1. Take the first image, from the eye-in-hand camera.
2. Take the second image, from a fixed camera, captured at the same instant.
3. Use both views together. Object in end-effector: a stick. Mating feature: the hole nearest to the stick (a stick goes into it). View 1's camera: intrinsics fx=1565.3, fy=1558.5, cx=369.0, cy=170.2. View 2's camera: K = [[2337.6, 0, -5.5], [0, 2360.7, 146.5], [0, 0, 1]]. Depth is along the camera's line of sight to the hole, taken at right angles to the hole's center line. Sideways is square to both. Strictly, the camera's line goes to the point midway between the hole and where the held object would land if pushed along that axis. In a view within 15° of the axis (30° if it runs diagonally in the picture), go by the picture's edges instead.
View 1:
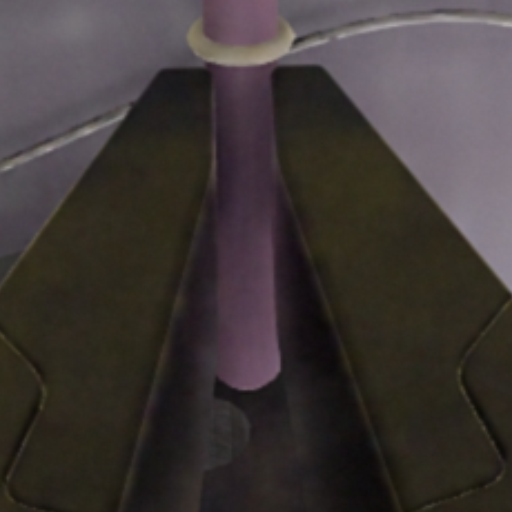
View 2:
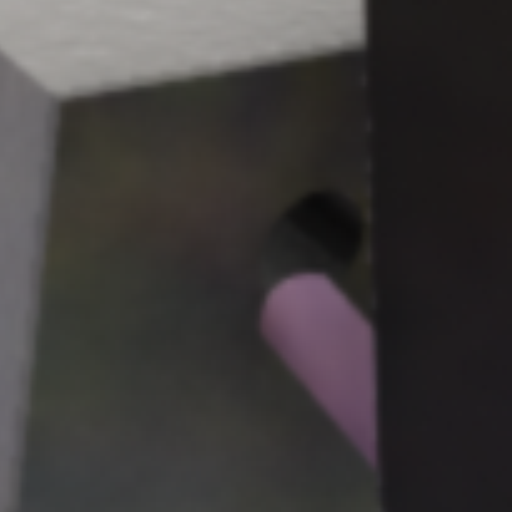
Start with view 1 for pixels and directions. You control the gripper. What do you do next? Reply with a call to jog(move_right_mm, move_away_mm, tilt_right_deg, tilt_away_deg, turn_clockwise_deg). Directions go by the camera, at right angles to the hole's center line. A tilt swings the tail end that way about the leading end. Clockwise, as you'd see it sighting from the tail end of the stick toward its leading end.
jog(-4.2, -2.2, -1, -7, 0)
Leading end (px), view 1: (247,375)
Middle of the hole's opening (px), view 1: (200,432)
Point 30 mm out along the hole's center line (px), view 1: (181,152)
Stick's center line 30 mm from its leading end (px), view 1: (241,60)
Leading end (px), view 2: (290,301)
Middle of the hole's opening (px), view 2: (311,247)
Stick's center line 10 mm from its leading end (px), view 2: (374,397)
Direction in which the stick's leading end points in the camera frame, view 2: [-0.42, -0.53, 0.74]
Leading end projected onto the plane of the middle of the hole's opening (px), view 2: (252,269)
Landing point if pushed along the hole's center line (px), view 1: (248,410)
